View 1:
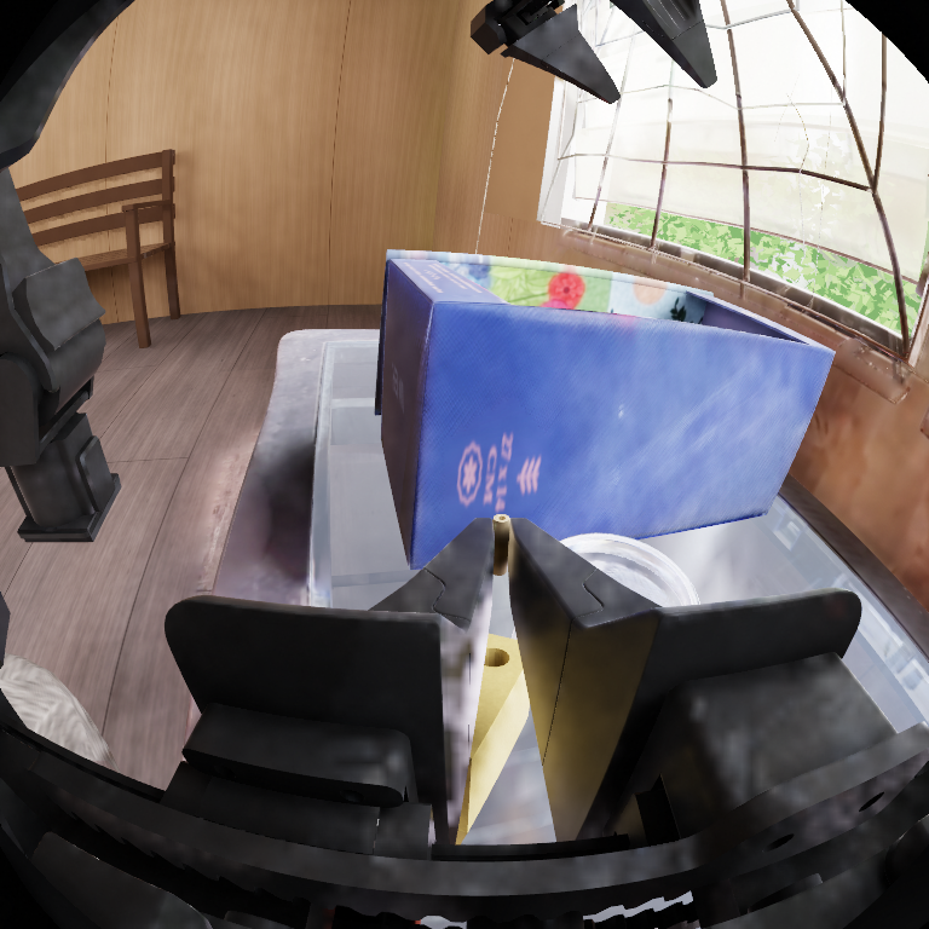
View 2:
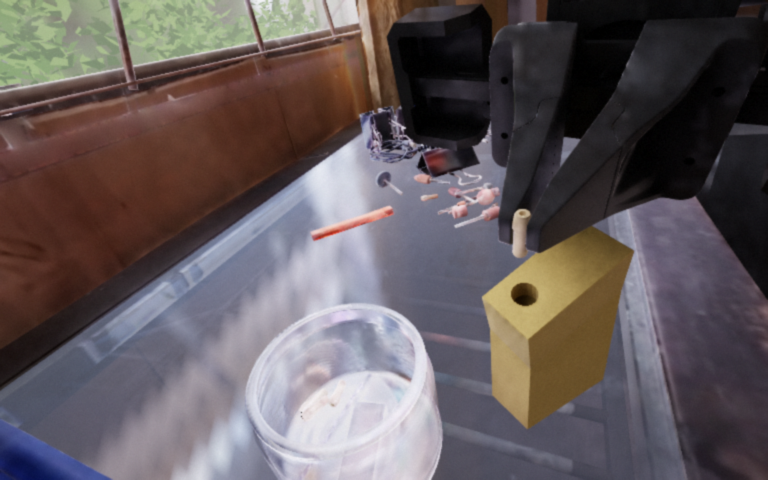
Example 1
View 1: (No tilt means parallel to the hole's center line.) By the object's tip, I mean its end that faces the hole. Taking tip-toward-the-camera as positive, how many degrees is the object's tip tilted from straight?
-11.5 degrees
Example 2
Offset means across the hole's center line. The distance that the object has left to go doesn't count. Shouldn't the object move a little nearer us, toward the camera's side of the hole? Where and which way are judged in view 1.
Yes
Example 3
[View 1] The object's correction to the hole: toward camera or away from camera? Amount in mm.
Toward camera, 0.6 mm.
